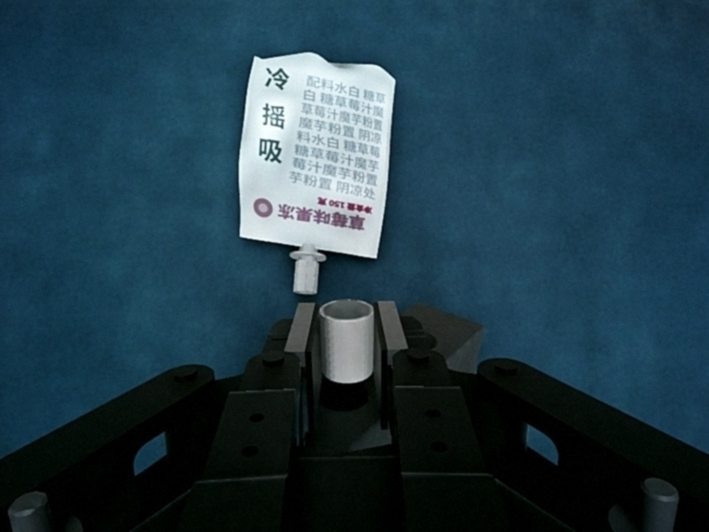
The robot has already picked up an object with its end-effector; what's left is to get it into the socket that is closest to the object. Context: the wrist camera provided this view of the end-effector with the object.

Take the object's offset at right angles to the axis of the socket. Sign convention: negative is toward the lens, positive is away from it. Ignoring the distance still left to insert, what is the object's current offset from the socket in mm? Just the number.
-6.2

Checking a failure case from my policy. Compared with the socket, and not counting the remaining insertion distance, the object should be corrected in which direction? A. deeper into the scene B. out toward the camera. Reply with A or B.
A

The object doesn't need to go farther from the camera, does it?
Yes, it does.

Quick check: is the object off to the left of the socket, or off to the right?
It's off to the right.

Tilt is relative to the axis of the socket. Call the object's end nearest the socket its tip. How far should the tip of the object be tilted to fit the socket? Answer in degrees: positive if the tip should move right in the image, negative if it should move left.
-7°

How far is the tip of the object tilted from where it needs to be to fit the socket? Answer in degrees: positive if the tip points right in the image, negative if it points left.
+7°

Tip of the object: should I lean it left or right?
Left.
